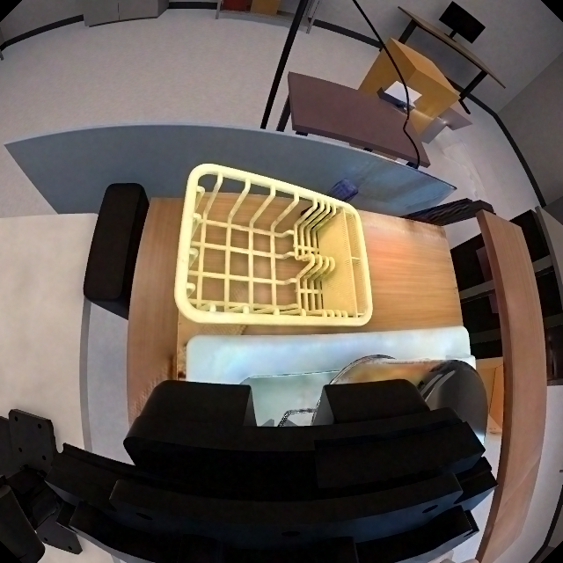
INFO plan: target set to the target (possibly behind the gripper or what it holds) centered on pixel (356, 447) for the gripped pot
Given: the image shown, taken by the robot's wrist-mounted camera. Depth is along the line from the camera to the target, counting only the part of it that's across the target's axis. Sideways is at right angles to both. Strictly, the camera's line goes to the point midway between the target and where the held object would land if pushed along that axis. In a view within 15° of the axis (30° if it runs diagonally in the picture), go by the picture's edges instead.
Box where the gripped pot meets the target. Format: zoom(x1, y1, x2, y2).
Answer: zoom(210, 223, 550, 563)
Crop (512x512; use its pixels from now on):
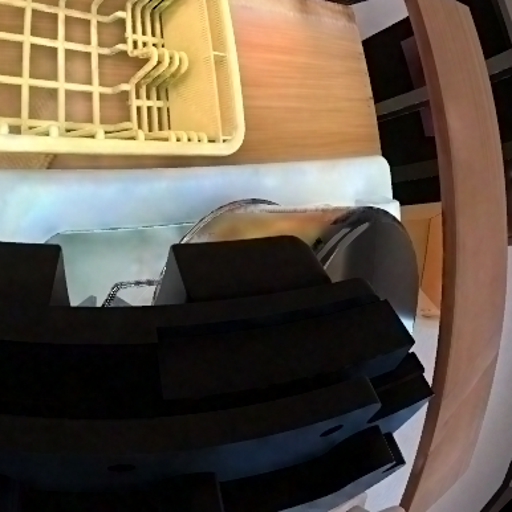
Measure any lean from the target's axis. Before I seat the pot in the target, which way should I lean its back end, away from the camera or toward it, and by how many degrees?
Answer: Toward the camera, by 7.1 degrees.
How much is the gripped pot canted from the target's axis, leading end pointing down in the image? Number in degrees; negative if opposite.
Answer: -0.1
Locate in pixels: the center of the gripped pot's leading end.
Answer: (244, 301)
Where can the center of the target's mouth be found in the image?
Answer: (220, 337)
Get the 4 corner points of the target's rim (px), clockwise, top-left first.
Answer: (32, 228), (340, 200), (337, 387), (48, 468)
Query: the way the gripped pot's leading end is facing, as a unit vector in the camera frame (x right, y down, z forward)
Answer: [-0.35, 0.21, 0.91]
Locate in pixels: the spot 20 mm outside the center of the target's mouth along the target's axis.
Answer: (242, 349)
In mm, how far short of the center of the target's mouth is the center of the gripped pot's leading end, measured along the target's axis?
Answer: 17.0 mm
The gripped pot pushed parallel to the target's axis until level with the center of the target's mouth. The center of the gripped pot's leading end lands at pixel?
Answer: (224, 295)
